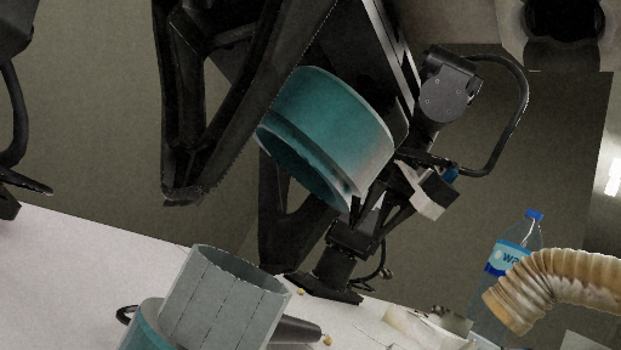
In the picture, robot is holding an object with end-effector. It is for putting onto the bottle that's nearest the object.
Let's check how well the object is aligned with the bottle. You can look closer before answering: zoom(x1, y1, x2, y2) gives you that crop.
zoom(70, 0, 420, 350)
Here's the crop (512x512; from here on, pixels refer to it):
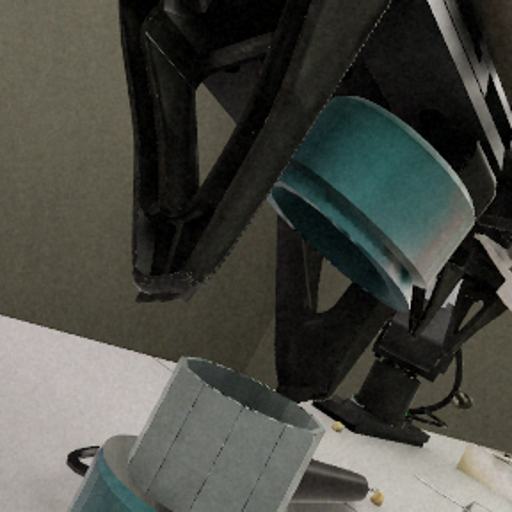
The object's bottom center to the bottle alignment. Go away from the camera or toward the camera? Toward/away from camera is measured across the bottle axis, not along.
toward
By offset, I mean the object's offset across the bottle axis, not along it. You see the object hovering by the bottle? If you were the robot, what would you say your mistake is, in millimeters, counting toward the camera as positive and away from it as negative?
-5.7 mm
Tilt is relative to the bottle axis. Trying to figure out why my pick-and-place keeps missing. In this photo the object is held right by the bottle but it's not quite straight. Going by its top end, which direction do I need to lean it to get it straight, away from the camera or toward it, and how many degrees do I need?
Toward the camera, 6°
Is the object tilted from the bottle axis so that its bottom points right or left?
left
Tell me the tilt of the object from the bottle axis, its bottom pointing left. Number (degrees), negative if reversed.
+15
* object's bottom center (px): [328, 243]
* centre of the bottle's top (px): [253, 393]
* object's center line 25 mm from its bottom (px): [406, 159]
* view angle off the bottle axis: 80 degrees
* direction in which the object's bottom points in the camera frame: [-0.66, 0.72, -0.20]
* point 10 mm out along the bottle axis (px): [277, 346]
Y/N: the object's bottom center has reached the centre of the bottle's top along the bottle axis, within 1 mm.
no
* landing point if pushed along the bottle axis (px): [253, 387]
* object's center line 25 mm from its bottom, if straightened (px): [383, 137]
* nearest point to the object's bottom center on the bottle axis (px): [332, 241]
